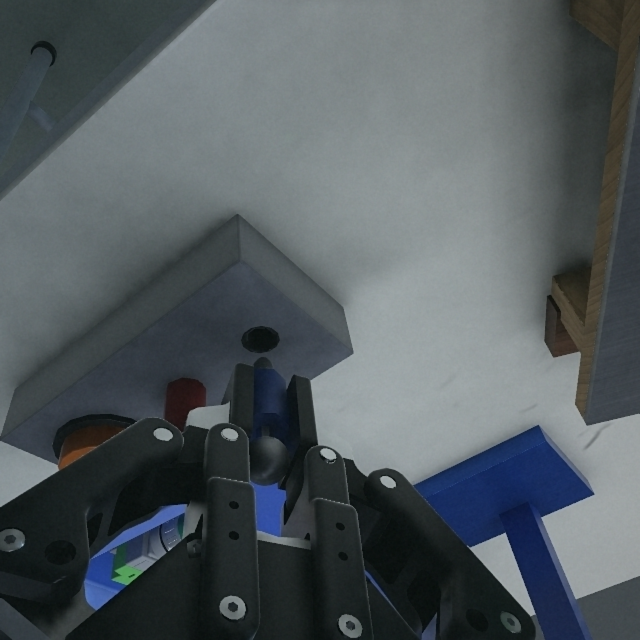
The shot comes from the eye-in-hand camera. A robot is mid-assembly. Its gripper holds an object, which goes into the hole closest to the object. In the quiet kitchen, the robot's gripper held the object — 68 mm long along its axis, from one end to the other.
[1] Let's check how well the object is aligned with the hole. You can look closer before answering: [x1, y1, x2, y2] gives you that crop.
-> [220, 290, 360, 430]
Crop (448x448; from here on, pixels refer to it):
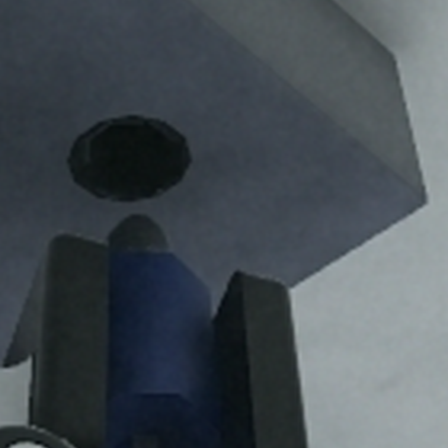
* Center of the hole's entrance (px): (129, 159)
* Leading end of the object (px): (137, 230)
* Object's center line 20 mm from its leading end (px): (139, 319)
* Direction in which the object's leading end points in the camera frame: [-0.10, -0.45, 0.89]
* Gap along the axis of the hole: 6.7 mm
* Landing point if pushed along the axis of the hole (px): (134, 191)

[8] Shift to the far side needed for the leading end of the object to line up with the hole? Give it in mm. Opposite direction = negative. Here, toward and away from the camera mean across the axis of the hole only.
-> -5.8

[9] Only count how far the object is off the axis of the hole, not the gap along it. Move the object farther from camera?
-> No

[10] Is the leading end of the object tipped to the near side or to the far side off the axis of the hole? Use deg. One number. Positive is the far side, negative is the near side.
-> 17

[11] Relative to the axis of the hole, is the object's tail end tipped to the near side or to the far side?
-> Near side
